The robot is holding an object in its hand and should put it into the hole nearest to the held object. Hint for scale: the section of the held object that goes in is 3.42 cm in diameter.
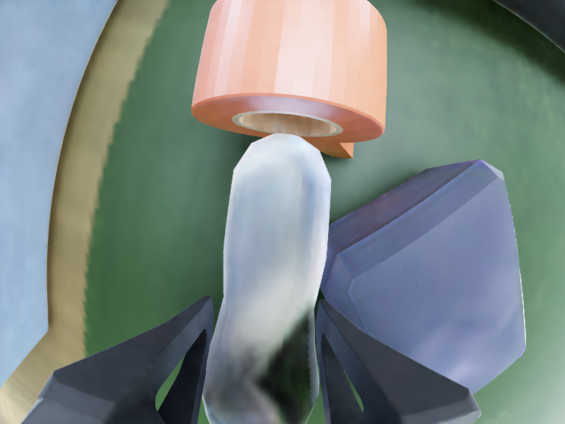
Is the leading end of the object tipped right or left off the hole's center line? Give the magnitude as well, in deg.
Right, 0.1 deg
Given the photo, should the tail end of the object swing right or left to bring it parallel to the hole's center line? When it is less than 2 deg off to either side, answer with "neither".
neither
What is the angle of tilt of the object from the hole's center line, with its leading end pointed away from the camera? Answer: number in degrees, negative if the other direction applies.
-1.0
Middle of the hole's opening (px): (287, 125)
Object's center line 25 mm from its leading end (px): (278, 206)
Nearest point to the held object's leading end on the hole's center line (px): (285, 137)
